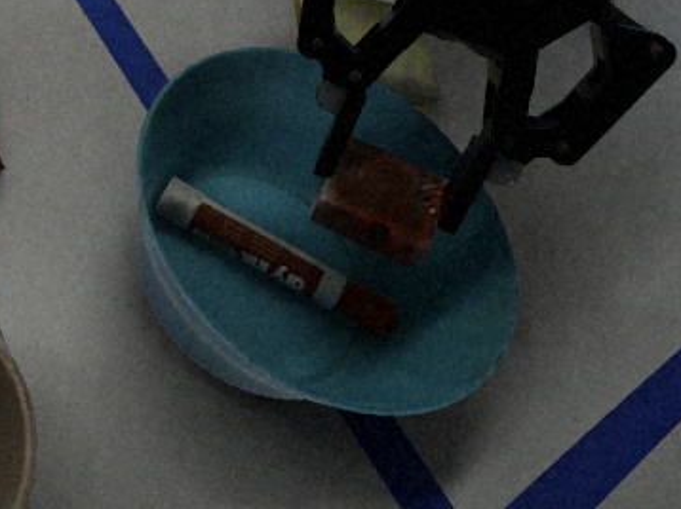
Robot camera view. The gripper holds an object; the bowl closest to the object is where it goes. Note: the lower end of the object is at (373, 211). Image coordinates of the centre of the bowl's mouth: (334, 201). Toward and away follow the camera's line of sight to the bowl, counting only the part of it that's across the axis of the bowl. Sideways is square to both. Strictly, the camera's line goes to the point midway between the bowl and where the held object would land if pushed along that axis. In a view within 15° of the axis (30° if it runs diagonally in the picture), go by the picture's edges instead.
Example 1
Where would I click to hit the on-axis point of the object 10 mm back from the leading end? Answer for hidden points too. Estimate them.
(383, 196)

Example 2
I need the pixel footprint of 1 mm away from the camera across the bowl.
1.7

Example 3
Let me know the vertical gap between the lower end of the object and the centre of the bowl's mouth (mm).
6.3 mm

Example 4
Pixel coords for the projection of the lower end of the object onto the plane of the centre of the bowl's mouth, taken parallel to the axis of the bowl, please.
(365, 219)

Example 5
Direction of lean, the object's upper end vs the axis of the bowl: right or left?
left

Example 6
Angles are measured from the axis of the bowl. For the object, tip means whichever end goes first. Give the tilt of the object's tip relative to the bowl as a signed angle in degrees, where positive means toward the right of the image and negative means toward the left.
+6°

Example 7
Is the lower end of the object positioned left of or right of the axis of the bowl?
right

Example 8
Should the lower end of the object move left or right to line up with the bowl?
left

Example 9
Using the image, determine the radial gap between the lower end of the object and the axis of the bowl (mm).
15.1 mm
